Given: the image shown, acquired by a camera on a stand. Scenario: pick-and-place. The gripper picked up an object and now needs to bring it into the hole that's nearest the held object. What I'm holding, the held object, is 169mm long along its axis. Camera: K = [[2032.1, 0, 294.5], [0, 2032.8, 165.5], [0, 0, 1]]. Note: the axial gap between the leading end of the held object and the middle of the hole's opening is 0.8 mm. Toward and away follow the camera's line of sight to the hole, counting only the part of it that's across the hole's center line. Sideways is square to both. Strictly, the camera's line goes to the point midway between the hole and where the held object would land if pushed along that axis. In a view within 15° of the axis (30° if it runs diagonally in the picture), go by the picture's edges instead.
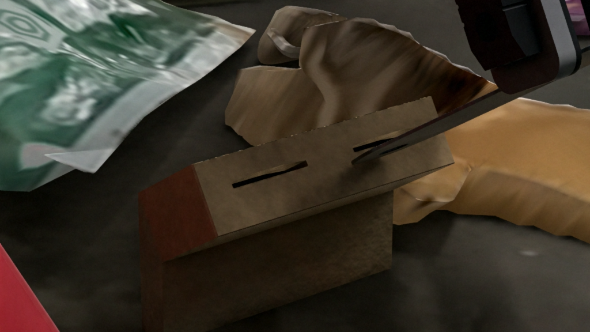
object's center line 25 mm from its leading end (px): (425, 132)
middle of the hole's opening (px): (387, 138)
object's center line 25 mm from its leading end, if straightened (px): (421, 134)
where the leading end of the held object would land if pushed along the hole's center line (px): (366, 160)

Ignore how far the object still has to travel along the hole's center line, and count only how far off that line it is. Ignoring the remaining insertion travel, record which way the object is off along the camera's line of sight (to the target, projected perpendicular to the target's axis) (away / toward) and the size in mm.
Toward, 9 mm

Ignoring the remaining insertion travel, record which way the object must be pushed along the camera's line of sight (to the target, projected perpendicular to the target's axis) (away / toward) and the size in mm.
Away, 9 mm

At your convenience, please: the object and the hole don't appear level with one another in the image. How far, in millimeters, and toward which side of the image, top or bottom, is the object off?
Toward the bottom, 3 mm

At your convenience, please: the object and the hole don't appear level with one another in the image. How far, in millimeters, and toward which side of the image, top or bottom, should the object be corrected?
Toward the top, 3 mm
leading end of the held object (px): (368, 159)
